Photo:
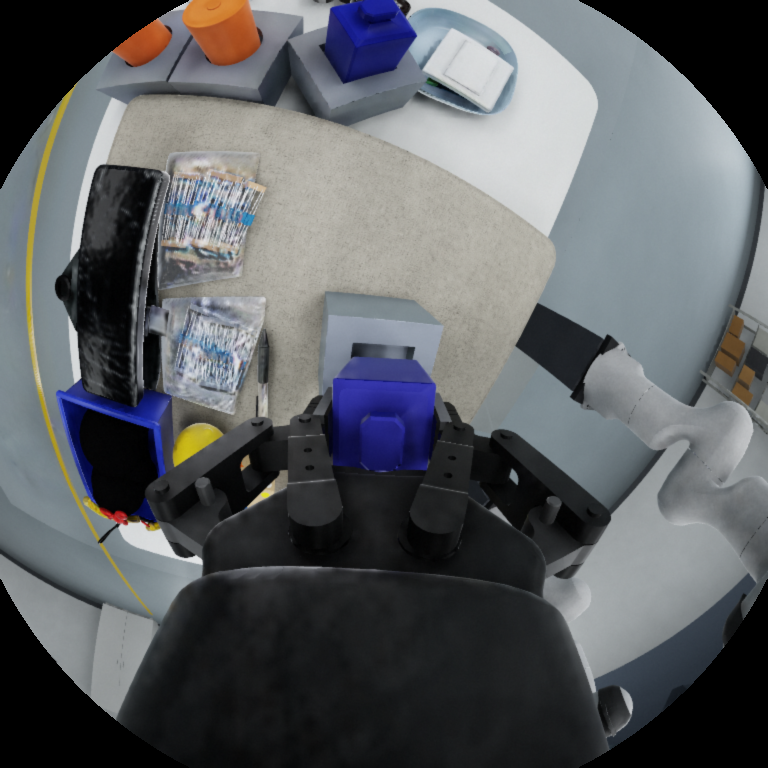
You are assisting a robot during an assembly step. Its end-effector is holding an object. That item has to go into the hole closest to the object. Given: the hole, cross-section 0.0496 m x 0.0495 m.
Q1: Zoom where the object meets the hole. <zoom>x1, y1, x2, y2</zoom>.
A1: <zoom>200, 300, 480, 580</zoom>
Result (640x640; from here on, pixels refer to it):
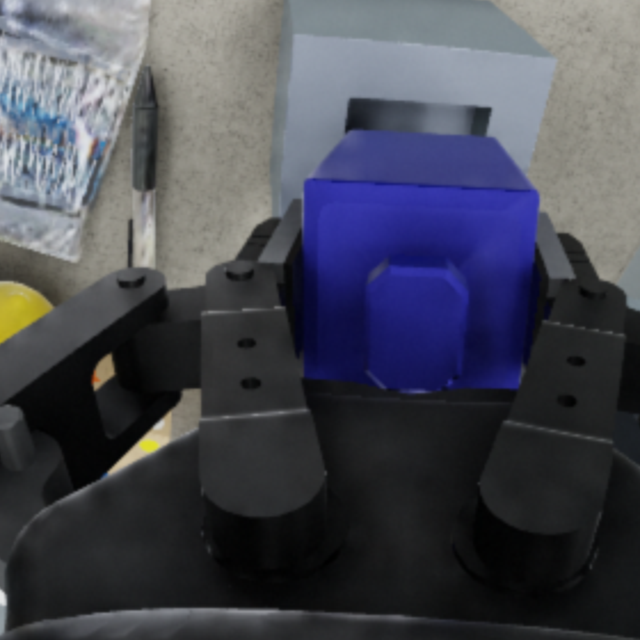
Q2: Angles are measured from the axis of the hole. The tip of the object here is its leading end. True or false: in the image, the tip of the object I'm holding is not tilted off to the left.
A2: True
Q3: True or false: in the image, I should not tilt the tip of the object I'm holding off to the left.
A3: False
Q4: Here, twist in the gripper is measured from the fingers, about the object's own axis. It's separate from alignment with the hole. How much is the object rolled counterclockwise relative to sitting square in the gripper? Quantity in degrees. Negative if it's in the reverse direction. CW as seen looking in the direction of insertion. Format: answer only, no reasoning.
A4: 0
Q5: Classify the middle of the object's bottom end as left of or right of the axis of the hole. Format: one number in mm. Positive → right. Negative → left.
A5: -2.4
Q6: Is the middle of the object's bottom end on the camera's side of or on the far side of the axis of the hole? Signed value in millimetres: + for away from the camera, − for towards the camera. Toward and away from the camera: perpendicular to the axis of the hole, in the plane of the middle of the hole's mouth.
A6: -5.2
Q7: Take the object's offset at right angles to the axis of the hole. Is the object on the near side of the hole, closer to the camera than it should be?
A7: Yes
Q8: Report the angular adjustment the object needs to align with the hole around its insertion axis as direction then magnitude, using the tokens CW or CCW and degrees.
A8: CW 4
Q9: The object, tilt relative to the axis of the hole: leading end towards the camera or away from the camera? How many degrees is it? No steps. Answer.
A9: 23° away
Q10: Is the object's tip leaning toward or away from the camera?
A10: It's leaning away from the camera.
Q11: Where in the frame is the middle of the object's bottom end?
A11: (419, 205)
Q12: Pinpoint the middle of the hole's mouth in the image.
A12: (410, 167)
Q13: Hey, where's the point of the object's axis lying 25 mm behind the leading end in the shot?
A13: (418, 226)
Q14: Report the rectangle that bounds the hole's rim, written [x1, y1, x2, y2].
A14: [332, 96, 492, 228]
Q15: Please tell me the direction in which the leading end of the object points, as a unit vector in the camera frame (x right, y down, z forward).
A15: [0.01, -0.21, 0.98]
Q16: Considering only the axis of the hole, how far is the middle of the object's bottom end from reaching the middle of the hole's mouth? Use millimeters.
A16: 30.8 mm
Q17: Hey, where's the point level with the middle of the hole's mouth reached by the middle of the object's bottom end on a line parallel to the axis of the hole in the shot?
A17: (399, 158)
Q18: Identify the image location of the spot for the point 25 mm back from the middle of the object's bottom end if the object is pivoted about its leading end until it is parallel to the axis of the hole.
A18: (438, 253)
